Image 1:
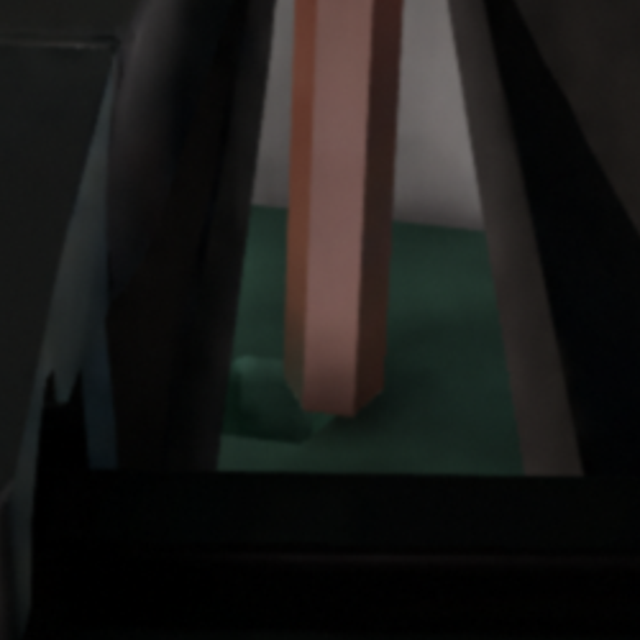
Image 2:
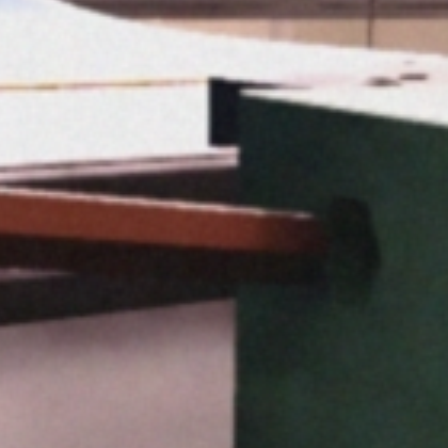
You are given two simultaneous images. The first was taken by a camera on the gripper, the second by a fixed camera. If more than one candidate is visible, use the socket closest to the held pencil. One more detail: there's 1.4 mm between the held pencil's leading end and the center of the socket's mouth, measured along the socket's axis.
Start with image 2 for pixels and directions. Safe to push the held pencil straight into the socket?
Not yet. Tilt the held pencil's back end 7 deg toward the bottom of the picture, pivoting on its leading end. Shift the held pencil 4 mm toward the viewer. Then guide it straight in.
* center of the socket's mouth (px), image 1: (270, 398)
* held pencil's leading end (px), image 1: (332, 386)
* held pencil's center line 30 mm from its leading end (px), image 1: (350, 29)
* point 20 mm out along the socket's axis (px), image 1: (281, 146)
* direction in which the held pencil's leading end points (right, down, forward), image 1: [-0.01, 0.89, 0.45]
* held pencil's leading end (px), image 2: (309, 249)
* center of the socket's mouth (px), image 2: (349, 251)
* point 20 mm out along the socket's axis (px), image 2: (140, 268)
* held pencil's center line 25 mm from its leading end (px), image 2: (46, 230)
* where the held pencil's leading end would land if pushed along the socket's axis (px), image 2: (323, 248)
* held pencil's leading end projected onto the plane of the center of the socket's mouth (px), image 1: (332, 403)

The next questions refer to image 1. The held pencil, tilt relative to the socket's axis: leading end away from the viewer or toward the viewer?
away

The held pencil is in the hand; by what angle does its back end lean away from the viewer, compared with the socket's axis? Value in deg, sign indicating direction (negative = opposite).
-7
